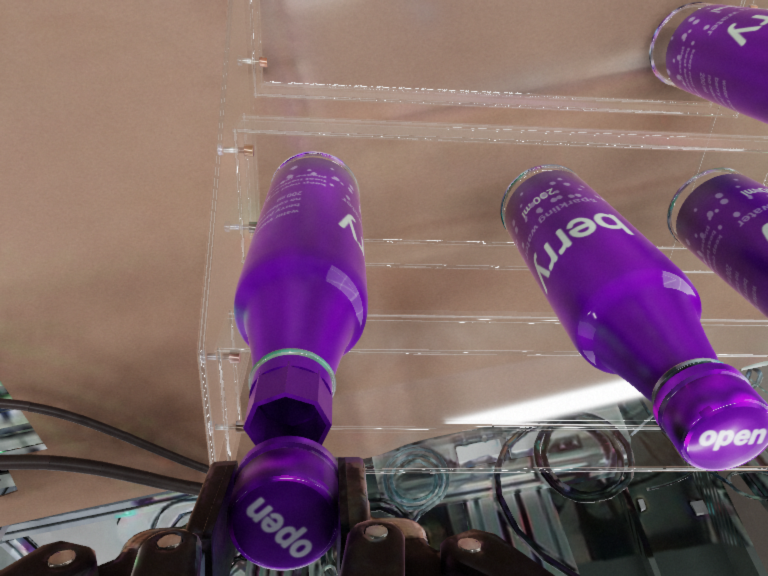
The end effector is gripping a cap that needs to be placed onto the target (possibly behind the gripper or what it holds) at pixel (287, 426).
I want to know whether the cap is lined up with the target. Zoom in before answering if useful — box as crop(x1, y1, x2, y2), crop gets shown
crop(170, 296, 450, 576)
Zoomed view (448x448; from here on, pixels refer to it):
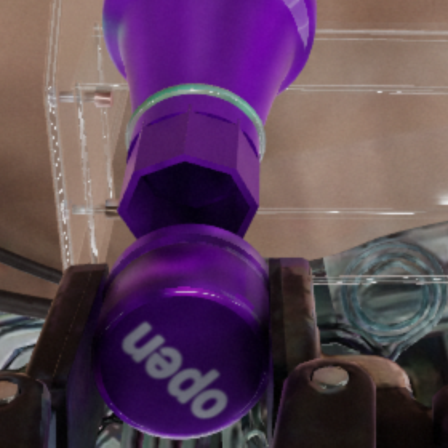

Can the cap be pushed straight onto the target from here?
Not yet. Swing the cap's rear end 15° away from the viewer, pivoting on its leading end. Move the cap 2 mm to the left and 12 mm toward the viewer. Then slide it straight on.
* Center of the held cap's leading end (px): [190, 301]
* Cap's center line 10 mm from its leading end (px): [185, 337]
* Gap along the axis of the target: 9 mm
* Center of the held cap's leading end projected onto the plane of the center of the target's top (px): [194, 261]
